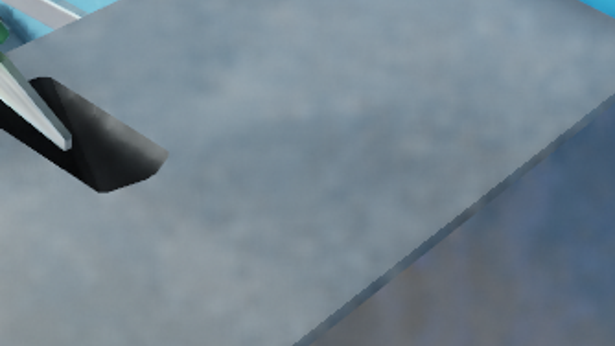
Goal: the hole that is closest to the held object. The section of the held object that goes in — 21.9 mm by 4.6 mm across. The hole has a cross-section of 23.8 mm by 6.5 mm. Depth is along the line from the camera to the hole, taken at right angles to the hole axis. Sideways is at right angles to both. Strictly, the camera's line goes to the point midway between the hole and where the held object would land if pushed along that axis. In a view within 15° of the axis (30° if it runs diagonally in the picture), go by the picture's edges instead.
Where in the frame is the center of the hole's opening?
(75, 133)
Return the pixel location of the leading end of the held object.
(34, 123)
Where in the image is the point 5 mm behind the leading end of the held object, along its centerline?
(9, 94)
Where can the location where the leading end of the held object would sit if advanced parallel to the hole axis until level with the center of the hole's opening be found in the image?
(47, 149)
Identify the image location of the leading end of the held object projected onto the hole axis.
(64, 107)
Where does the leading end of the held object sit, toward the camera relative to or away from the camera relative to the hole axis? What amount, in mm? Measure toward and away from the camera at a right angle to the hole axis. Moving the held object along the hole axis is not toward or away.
0.8 mm toward
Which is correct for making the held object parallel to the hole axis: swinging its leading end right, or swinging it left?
Left
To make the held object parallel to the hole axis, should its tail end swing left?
No
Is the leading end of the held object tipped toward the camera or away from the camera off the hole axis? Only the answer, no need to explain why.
Away
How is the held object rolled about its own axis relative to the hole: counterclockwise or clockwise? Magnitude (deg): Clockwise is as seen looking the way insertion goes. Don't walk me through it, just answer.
3 degrees clockwise
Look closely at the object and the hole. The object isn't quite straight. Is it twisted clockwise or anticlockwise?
clockwise
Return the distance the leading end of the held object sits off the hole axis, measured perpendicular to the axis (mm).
2.6
